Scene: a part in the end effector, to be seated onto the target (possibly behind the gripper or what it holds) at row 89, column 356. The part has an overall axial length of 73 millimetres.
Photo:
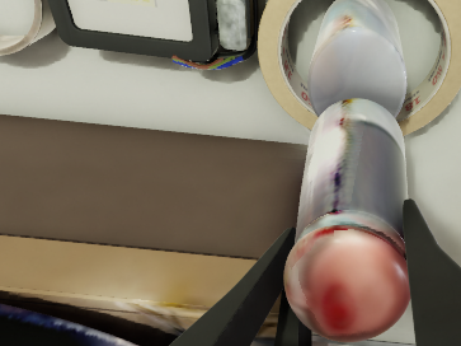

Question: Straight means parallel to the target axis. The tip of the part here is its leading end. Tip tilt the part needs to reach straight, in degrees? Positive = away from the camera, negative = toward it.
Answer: -4°

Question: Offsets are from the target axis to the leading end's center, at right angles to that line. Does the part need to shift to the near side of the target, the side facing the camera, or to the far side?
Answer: near
